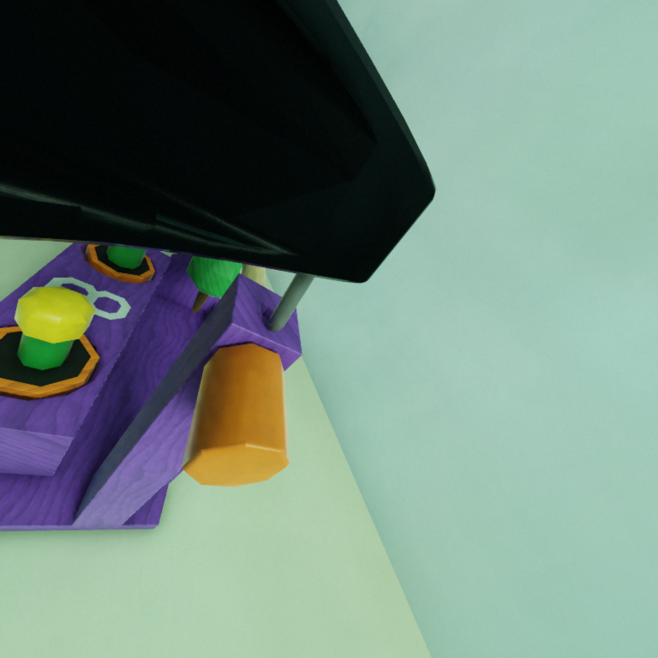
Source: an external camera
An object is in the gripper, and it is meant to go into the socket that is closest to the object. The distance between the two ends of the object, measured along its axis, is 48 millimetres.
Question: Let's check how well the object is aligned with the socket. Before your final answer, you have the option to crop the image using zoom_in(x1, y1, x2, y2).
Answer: zoom_in(220, 230, 370, 380)
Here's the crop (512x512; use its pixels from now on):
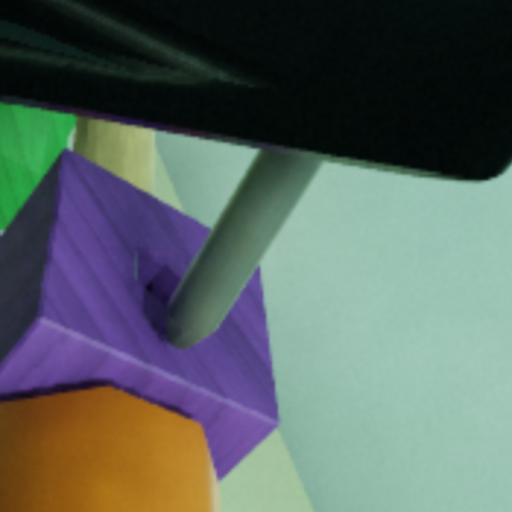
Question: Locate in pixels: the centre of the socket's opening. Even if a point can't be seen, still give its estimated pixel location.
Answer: [170, 280]
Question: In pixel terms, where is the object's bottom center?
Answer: [176, 341]
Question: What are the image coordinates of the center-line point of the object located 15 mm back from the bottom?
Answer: [264, 200]
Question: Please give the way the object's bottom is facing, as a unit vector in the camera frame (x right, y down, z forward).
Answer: [-0.53, 0.68, 0.50]
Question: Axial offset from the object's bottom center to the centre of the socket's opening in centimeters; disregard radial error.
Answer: 0.06 cm
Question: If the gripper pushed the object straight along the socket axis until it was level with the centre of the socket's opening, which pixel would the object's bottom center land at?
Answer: [172, 346]
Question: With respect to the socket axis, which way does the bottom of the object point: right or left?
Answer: Right
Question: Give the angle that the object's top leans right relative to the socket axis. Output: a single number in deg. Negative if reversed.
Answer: -9
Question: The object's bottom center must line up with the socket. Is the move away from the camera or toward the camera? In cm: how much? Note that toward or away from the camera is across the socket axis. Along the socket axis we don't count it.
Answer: Away, 0.76 cm
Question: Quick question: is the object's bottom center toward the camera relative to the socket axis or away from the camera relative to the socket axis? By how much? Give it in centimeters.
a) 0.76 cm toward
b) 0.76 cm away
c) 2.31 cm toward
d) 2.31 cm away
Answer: a
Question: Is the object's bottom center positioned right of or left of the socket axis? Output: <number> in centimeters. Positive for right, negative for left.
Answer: 0.38
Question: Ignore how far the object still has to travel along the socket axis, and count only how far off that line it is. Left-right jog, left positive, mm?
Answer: 3.8 mm
